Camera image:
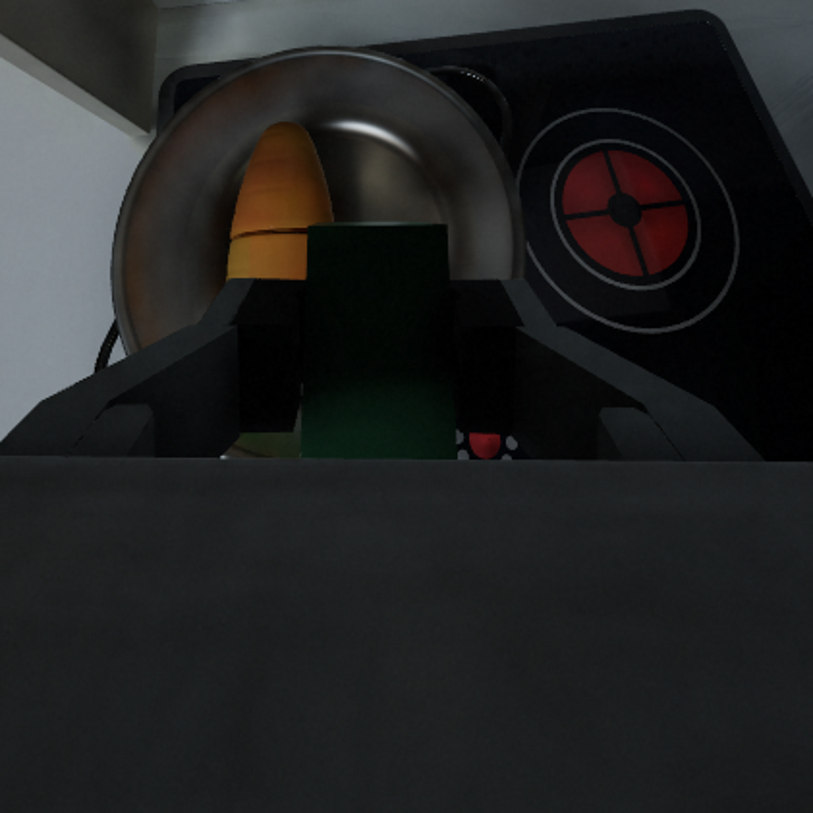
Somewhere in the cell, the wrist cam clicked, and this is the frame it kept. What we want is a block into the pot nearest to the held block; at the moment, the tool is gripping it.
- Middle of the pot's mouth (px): (320, 223)
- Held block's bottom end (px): (366, 301)
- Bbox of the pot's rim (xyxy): [120, 53, 517, 465]
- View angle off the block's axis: 10.5°

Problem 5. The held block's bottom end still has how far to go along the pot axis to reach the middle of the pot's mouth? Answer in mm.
Can't tell exactly from nearly end-on: roughly 4 to 19 mm. A side view would help.
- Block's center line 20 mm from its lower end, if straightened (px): (364, 304)
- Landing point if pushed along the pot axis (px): (367, 299)

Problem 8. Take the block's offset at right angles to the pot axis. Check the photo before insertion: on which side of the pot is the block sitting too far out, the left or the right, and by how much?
The right, 13.9 mm

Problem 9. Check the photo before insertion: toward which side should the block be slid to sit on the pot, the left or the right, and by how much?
The left, 13.9 mm

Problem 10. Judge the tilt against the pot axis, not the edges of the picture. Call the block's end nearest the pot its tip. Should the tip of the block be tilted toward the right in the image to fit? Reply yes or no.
yes

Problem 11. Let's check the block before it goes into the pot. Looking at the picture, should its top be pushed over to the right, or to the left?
Left

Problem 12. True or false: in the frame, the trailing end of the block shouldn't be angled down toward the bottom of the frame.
True

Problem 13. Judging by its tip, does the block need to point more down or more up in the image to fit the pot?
down

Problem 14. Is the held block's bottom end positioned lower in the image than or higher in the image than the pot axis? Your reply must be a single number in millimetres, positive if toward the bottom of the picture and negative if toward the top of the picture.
20.5

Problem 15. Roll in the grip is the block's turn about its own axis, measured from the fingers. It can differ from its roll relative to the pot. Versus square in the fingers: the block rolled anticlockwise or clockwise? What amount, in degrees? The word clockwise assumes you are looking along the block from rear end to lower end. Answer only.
0.6° anticlockwise
